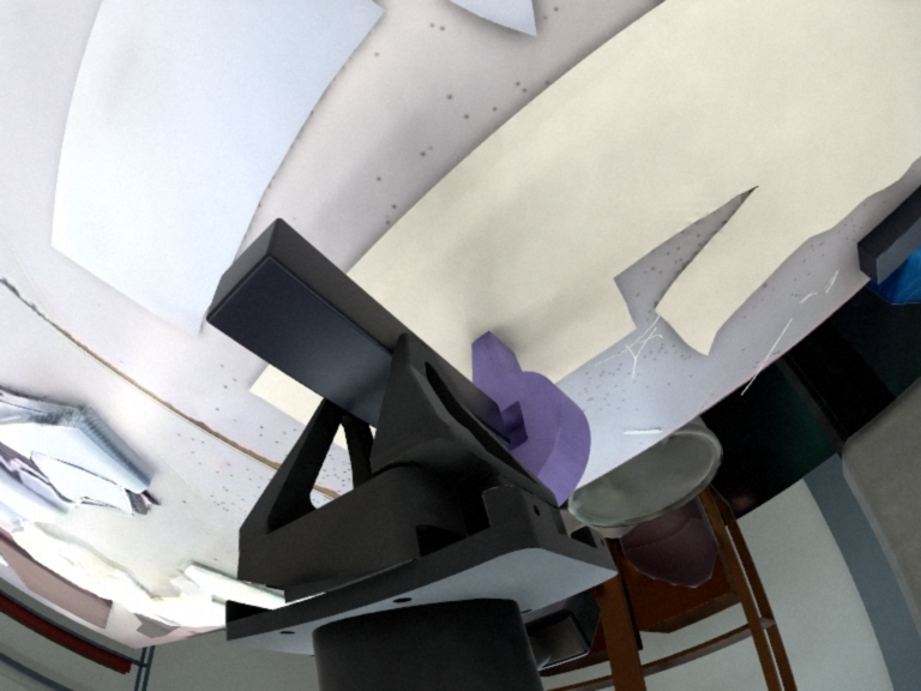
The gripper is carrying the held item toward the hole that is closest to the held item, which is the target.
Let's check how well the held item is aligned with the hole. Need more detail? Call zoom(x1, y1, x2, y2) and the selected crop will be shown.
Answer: zoom(240, 230, 620, 610)
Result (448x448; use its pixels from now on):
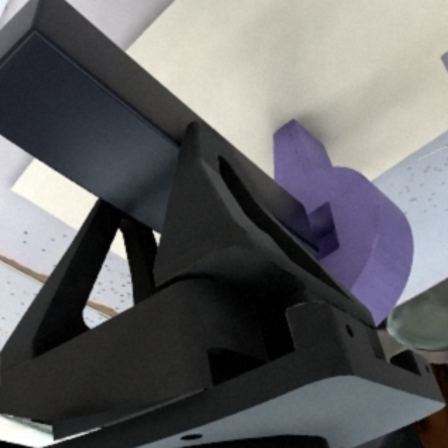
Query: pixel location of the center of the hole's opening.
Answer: [302, 243]
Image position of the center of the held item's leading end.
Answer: [280, 246]
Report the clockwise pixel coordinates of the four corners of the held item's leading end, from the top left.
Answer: [243, 240], [304, 204], [321, 252], [255, 288]
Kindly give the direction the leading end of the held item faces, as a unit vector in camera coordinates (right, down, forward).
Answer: [0.56, 0.51, 0.65]
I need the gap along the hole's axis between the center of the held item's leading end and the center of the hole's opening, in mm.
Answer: 6.5 mm
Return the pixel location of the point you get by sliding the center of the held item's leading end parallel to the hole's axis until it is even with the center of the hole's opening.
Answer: [289, 252]
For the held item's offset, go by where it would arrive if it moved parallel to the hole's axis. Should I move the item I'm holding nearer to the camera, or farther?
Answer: I should move it nearer.
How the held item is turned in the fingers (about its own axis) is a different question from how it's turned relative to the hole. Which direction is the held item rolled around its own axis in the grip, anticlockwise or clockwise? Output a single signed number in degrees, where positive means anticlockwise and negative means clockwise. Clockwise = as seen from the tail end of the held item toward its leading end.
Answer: 0
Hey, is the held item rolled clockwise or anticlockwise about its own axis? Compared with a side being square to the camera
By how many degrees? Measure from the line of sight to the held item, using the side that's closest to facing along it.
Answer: clockwise, 32°
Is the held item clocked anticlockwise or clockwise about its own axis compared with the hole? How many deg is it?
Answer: anticlockwise, 3°
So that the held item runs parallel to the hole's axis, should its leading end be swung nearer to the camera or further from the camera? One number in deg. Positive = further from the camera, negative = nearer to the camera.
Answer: -13
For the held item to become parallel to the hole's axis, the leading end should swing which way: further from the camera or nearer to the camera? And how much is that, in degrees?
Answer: nearer, 13°
